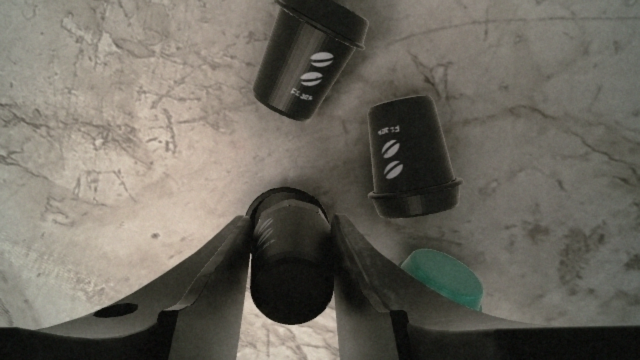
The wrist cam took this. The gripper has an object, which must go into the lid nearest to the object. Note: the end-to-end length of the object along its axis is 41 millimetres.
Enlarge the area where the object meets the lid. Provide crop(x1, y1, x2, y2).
crop(220, 160, 390, 330)
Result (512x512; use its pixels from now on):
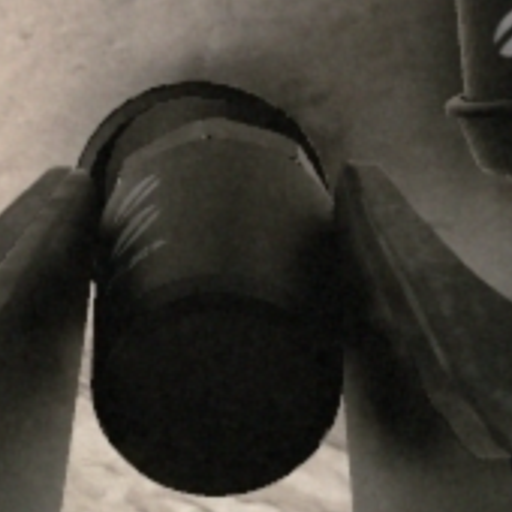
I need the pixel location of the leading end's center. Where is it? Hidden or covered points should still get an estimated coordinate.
(220, 224)
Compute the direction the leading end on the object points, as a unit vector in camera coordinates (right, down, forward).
[-0.05, -0.30, 0.95]
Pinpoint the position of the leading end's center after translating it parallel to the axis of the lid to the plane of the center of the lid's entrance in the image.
(227, 199)
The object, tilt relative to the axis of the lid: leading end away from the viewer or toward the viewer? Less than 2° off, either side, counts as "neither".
Toward
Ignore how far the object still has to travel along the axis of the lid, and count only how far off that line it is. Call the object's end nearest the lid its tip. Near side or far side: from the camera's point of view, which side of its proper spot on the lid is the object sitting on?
Near side
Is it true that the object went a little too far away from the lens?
No
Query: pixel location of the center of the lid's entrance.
(199, 209)
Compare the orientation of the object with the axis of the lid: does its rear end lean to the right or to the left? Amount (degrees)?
Right, 6°
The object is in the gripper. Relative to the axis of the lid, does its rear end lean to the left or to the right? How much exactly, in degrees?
Right, 6°
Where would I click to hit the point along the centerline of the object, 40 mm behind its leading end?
(217, 394)
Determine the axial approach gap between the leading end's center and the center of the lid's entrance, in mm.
10.3 mm
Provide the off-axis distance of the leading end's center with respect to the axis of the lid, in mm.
4.2 mm
